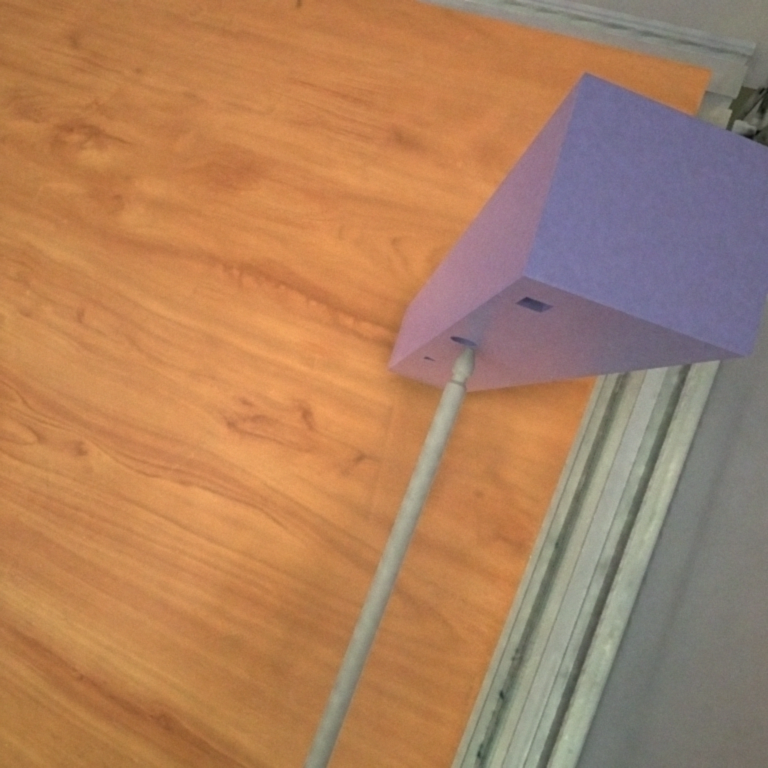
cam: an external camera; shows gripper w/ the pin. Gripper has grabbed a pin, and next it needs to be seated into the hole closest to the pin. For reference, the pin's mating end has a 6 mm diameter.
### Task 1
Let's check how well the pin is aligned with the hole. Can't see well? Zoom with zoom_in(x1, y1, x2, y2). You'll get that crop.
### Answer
zoom_in(390, 300, 540, 450)
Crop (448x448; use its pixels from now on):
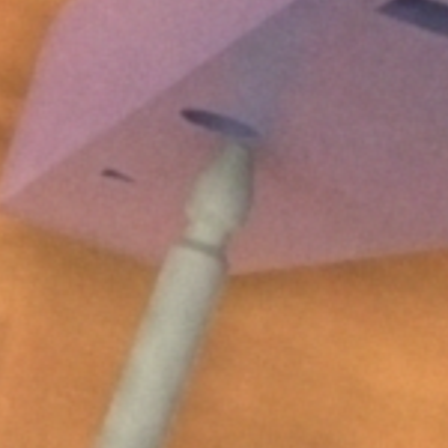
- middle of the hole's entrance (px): (219, 123)
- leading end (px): (241, 145)
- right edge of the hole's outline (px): (258, 135)
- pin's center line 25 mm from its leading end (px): (151, 387)
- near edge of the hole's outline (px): (221, 114)
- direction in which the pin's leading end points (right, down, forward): [0.36, -0.93, 0.08]

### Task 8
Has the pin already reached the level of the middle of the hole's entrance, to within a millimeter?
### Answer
yes
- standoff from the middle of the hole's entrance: 0.2 mm
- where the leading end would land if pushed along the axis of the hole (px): (242, 144)
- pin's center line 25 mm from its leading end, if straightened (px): (165, 392)

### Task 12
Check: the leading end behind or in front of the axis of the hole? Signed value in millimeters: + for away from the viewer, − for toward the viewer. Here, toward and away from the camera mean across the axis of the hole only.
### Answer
5.9

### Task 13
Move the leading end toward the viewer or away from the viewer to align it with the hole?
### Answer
toward

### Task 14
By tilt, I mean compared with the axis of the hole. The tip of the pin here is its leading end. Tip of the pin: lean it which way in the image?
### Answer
Left
